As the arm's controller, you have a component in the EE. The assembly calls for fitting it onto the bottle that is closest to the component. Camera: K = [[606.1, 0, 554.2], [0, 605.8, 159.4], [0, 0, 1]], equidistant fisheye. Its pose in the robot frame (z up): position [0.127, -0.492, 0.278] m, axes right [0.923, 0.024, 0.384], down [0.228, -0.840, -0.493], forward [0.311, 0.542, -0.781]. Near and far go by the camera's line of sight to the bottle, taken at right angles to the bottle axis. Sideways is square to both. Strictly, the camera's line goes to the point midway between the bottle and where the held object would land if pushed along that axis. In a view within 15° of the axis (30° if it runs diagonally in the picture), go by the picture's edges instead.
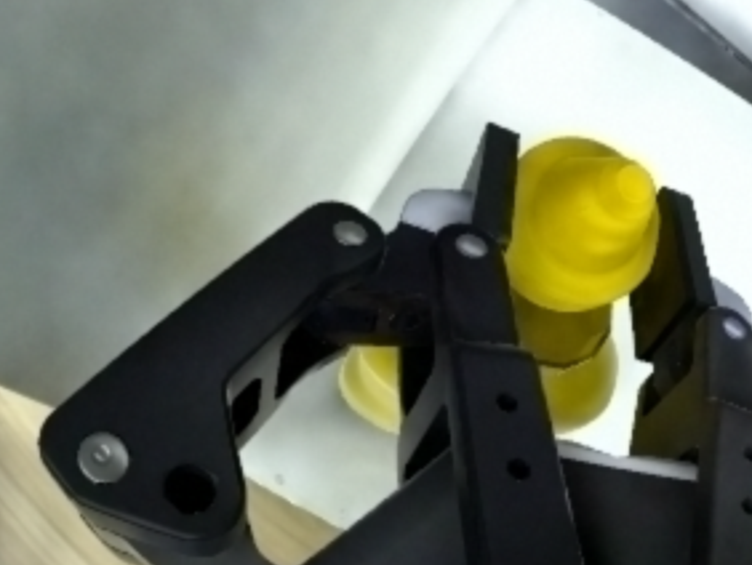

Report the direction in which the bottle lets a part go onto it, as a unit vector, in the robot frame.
[0.00, 0.00, -1.00]

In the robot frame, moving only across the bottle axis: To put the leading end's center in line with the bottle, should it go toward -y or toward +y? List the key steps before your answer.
Move toward the bottom of the picture ≈ 11.0 mm, along [0.74, -0.68, 0.00]
Move further from the camera ≈ -8.9 mm, along [0.68, 0.74, 0.00]
y: 11.0 × -0.68 + -8.9 × 0.74 = -14.1 mm
Answer: -y

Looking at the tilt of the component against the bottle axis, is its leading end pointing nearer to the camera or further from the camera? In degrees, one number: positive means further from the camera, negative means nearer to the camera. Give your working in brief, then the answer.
Leading end at [566, 230]
30 mm back along its center line: [622, 191]
If it were straight, that would be at [628, 167]
The difference has a component of 18.3 px nearer to the camera
At about 3.91 px/mm, that's 18.3 / 3.91 = 4.7 mm
Its rear end leans asin(4.7 / 30) = 9° that way, so its leading end points further from the camera
Answer: 9

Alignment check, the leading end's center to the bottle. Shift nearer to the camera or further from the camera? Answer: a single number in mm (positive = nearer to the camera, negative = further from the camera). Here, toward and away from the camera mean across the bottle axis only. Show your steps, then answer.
Leading end at [566, 230], bottle at [553, 303]
Gap along the axis ≈ 11.8 mm
Pushed straight on, it lands at [547, 249]
Its miss has a component of 31.4 px further from the camera
Scale that way ≈ 3.54 px/mm
Offset = 31.4 / 3.54 = 8.9 mm
Answer: 8.9

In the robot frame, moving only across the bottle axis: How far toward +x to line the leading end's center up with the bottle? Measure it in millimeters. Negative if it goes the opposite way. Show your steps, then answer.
Move toward the bottom of the picture ≈ 11.0 mm, along [0.74, -0.68, 0.00]
Move further from the camera ≈ -8.9 mm, along [0.68, 0.74, 0.00]
x: 11.0 × 0.74 + -8.9 × 0.68 = 2.1 mm
Answer: 2.1

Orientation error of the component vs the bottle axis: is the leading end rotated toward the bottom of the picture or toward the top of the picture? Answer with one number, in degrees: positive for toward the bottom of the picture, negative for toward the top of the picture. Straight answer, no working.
-5

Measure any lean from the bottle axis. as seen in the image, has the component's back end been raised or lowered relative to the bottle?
it's been lowered.

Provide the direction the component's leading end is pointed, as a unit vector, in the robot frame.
[0.04, 0.18, -0.98]

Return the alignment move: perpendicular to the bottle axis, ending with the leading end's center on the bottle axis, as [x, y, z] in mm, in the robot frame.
[2.1, -14.0, 0.0]
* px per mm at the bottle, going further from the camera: 3.7
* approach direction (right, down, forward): [-0.38, 0.49, 0.78]
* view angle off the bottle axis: 29°
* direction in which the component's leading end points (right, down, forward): [-0.34, 0.34, 0.88]
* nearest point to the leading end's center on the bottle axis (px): [573, 287]
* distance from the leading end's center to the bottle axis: 14.1 mm
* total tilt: 10°
